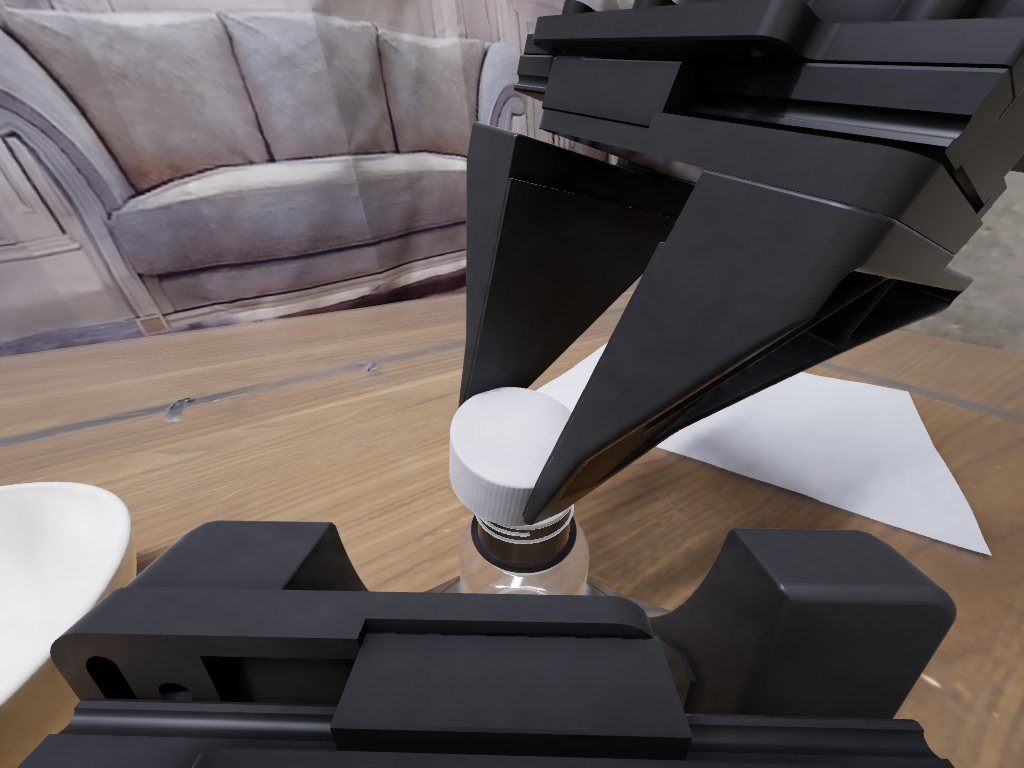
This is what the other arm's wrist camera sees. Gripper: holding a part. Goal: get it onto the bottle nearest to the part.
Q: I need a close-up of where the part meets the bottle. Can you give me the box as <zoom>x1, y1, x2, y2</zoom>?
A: <zoom>360, 380, 630, 650</zoom>
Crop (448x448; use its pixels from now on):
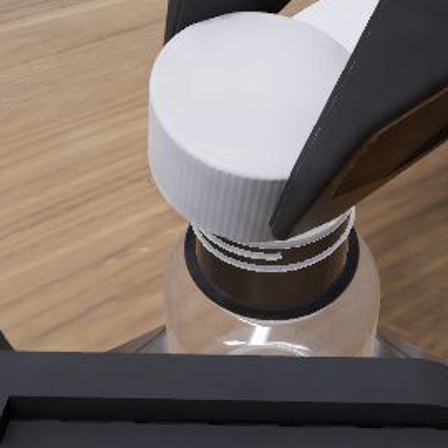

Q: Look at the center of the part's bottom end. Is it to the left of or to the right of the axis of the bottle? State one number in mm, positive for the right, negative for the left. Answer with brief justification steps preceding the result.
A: Bottom at (250,155), bottle at (272,178)
Gap along the axis ≈ 11.0 mm
Pushed straight on, it lands at (251,201)
Its miss has a component of 21.0 px to the left
Scale that way ≈ 5.17 px/mm
Offset = 21.0 / 5.17 = 4.1 mm
So: -4.1

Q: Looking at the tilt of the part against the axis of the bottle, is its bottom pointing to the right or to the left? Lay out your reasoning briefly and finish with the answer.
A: Bottom at (250,155)
10 mm back along its center line: (257,118)
If it were straight, that would be at (249,109)
The difference has a component of 7.1 px to the right
At about 5.79 px/mm, that's 7.1 / 5.79 = 1.2 mm
Its back end leans asin(1.2 / 10) = 7° that way, so its bottom points to the left
So: left

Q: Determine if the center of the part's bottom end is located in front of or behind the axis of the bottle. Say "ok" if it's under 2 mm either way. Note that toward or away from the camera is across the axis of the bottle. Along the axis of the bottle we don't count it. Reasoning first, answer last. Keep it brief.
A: Bottom at (250,155), bottle at (272,178)
Gap along the axis ≈ 11.0 mm
Pushed straight on, it lands at (251,201)
Its miss has a component of 22.9 px toward the viewer
Scale that way ≈ 3.65 px/mm
Offset = 22.9 / 3.65 = 6.3 mm
So: in front

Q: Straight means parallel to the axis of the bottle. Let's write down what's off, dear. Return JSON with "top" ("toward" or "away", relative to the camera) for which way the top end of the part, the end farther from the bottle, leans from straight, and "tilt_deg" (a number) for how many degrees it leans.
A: {"top": "toward", "tilt_deg": 13}

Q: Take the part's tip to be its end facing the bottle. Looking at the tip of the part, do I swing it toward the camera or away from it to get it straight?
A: Toward

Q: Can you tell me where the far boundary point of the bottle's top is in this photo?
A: (270,126)

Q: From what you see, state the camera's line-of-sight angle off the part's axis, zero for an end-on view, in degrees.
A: 38°

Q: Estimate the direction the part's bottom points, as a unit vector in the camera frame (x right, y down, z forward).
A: [-0.11, 0.77, 0.63]

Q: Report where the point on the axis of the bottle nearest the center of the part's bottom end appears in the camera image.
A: (272,133)
